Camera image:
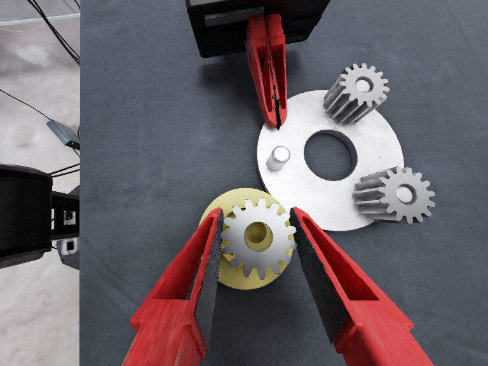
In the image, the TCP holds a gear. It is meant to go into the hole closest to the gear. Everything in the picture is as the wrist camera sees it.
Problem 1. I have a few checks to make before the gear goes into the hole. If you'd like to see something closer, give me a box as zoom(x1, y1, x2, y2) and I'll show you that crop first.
zoom(170, 170, 320, 320)
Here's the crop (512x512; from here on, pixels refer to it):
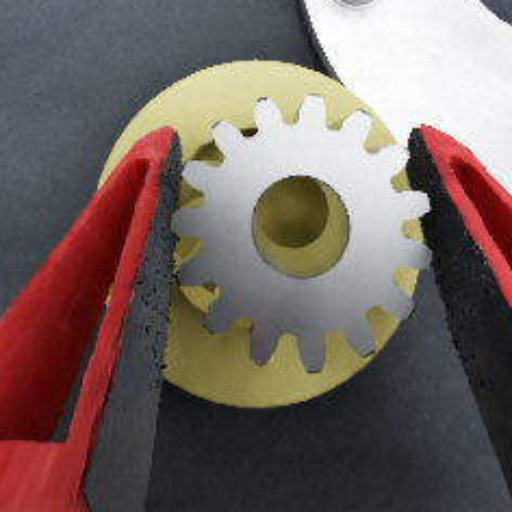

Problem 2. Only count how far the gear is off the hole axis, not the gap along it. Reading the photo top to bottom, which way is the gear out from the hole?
Toward the top

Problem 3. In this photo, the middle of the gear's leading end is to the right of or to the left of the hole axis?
Right

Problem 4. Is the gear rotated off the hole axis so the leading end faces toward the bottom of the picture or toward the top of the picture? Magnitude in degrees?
Down, 2 degrees
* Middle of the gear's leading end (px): (292, 209)
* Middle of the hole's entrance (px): (258, 224)
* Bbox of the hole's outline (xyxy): [160, 127, 354, 329]
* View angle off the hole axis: 9 degrees
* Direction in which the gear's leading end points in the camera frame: [0.02, 0.21, 0.98]
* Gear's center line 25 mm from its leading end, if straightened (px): (307, 230)
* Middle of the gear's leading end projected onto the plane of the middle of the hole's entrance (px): (288, 204)
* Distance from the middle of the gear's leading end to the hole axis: 8 mm
